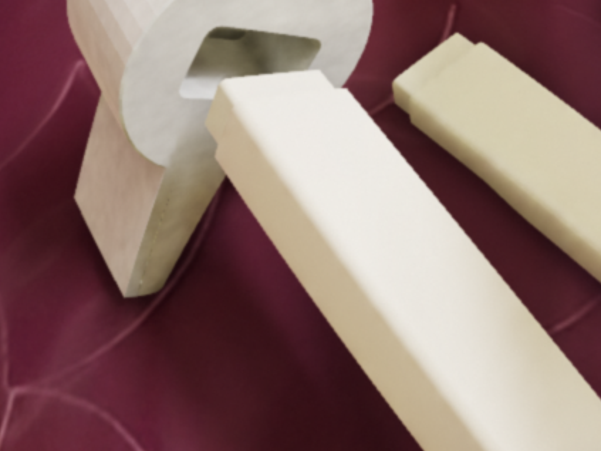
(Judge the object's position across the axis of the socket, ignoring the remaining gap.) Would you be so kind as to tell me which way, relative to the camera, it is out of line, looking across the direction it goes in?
Away from the camera
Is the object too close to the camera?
No.
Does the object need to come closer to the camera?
Yes.
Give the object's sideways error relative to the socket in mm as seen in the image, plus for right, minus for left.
-2.3 mm
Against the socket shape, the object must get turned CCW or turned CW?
CW
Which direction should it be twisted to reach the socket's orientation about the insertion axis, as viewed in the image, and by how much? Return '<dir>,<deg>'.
clockwise,9
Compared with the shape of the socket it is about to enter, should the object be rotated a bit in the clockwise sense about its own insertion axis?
Yes
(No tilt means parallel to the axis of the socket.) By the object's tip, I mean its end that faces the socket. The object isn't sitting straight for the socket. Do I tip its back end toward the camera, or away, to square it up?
Toward
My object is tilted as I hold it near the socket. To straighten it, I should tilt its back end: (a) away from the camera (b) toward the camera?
b
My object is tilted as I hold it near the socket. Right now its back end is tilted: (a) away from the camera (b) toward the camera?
a
